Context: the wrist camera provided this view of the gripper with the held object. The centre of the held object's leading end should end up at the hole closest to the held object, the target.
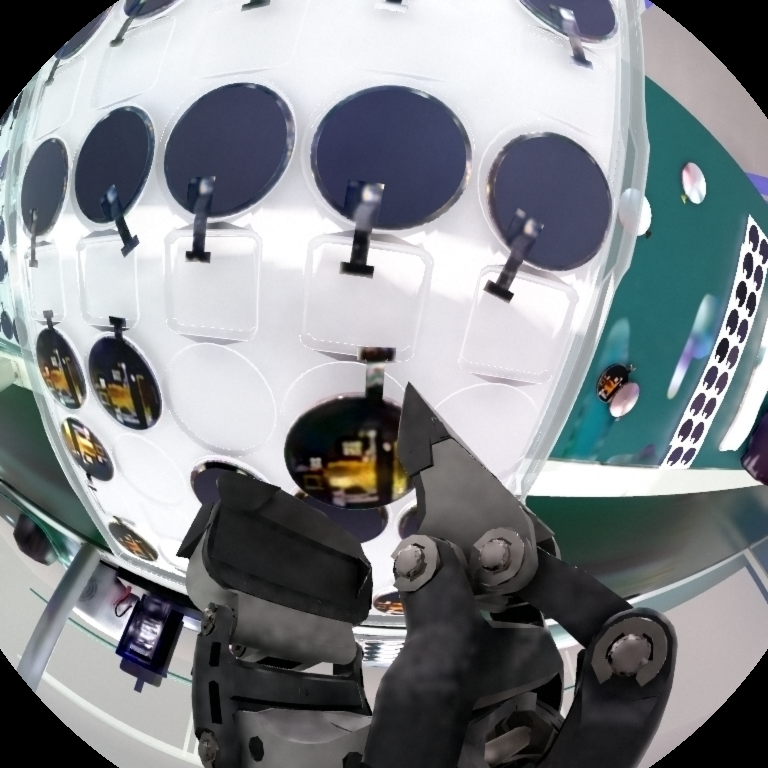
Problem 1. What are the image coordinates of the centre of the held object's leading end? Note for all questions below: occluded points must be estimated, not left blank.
(357, 455)

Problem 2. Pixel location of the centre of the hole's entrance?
(347, 426)

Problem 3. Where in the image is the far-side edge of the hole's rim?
(341, 475)

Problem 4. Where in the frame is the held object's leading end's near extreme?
(367, 391)

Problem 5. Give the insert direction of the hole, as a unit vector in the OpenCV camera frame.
[0.00, -0.46, 0.89]

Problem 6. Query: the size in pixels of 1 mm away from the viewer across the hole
2.3

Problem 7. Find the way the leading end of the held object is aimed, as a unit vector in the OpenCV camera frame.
[-0.07, -0.44, 0.89]

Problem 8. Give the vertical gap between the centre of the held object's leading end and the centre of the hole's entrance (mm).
15.8

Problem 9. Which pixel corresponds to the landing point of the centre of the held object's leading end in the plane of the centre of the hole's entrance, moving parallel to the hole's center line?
(360, 426)

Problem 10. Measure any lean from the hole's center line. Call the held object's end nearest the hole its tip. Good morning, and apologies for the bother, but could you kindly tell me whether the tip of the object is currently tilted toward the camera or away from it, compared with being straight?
Away

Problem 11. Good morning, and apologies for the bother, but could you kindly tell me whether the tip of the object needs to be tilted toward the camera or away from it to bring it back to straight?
Toward

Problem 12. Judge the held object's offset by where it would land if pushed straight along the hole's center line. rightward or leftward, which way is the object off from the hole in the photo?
rightward

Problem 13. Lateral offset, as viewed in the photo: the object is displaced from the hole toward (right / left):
Right
